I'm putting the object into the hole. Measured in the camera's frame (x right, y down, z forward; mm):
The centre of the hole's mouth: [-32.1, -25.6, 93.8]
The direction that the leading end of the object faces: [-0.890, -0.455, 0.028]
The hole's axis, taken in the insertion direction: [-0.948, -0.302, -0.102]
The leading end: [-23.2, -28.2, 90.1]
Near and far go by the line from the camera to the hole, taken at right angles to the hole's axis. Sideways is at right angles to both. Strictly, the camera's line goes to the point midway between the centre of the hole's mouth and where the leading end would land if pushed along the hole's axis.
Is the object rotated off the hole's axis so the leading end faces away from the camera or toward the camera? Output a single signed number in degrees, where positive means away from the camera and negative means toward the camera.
+9

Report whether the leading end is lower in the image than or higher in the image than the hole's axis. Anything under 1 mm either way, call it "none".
Higher

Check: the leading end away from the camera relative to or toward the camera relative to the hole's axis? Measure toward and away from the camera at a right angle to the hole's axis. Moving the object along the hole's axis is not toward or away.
Toward

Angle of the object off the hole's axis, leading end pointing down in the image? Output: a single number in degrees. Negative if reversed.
-8
